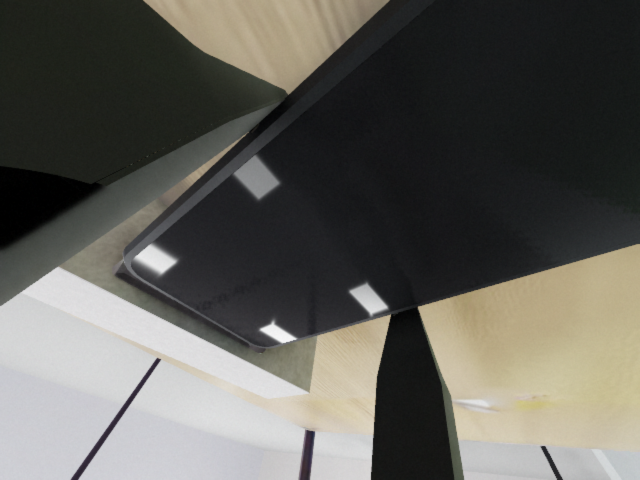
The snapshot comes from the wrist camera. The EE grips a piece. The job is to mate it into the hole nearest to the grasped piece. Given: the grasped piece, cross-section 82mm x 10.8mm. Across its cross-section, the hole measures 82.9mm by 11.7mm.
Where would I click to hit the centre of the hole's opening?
(204, 310)

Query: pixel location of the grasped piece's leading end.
(205, 308)

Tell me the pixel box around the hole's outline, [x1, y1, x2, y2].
[106, 252, 270, 355]

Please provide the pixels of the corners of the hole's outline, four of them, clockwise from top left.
(106, 271), (131, 252), (270, 335), (263, 355)

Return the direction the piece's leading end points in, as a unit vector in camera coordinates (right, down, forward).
[-0.82, 0.42, 0.40]

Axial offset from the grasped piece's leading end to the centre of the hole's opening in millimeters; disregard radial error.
5 mm

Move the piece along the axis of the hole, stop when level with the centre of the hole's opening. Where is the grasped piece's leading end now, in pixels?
(200, 311)

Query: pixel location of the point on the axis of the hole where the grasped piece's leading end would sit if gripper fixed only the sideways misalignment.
(209, 307)

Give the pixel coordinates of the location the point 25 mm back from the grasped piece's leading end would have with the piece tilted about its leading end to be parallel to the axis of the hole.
(232, 290)

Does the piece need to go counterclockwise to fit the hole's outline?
No

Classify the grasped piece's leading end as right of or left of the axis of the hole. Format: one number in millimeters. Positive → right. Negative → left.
-2

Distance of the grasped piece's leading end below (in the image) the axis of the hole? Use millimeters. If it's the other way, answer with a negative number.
1

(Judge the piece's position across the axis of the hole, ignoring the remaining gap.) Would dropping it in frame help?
No

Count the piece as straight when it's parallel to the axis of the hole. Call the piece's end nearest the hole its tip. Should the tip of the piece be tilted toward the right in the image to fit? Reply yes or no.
yes

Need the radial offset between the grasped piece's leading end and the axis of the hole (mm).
2
